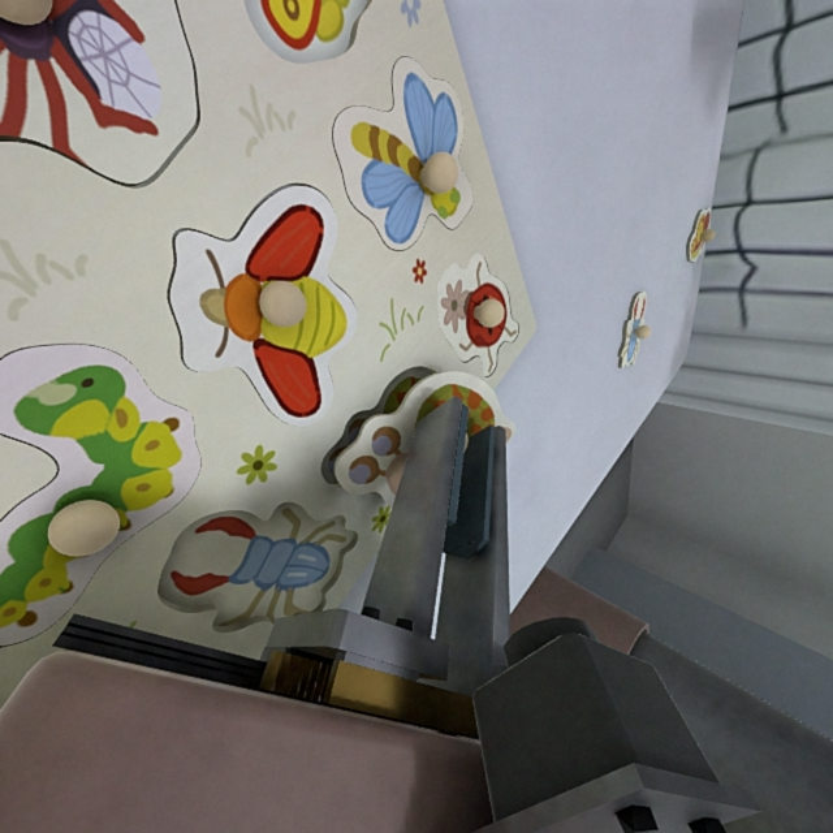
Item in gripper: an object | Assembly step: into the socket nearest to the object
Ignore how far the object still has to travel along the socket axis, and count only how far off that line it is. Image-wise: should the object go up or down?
Down

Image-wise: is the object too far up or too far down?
Too far up

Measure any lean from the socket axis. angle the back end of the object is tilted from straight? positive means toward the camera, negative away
+24.5°

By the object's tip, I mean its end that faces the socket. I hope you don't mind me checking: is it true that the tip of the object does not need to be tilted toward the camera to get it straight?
No
